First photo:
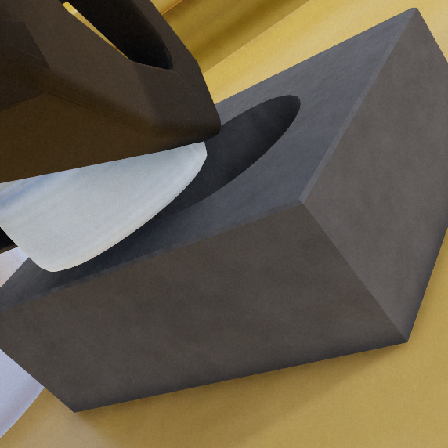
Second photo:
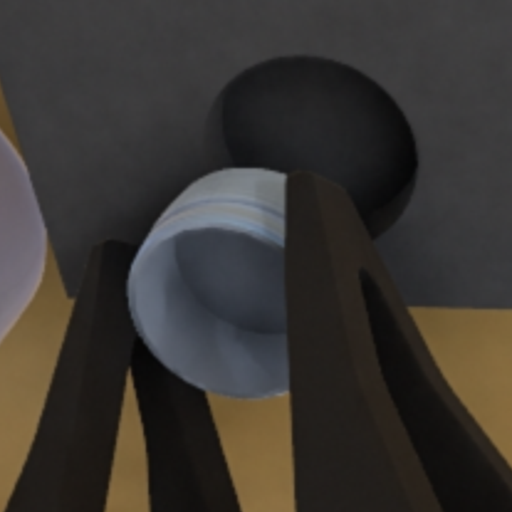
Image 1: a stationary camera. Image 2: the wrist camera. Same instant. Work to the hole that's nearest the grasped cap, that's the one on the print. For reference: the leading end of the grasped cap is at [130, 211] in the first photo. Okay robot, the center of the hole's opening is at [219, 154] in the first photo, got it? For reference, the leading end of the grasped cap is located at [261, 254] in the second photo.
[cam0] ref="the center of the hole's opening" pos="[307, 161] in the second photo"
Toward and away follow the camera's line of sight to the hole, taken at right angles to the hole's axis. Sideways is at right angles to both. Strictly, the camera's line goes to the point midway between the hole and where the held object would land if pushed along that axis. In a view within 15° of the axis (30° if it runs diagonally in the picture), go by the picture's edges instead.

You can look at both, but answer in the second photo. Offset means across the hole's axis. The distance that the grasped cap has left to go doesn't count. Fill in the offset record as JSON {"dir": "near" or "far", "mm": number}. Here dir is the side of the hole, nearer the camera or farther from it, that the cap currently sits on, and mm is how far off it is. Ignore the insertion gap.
{"dir": "far", "mm": 18.2}

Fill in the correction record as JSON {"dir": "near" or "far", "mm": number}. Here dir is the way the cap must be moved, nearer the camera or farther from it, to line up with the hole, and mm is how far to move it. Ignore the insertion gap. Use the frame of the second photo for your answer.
{"dir": "near", "mm": 18.2}

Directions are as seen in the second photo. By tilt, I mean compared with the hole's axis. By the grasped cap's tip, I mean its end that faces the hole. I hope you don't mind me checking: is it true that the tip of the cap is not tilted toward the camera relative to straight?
Yes

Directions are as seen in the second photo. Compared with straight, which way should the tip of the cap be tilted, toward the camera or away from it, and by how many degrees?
Toward the camera, 2°

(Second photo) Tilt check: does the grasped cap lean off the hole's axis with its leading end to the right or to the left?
right
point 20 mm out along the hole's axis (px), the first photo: [143, 58]
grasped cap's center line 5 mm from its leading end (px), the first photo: [110, 187]
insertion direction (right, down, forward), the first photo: [0.50, 0.71, 0.49]
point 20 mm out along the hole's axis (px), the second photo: [278, 226]
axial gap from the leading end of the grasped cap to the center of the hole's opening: 2.7 mm
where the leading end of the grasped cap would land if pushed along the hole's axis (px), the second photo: [265, 246]
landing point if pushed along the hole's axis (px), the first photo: [141, 223]
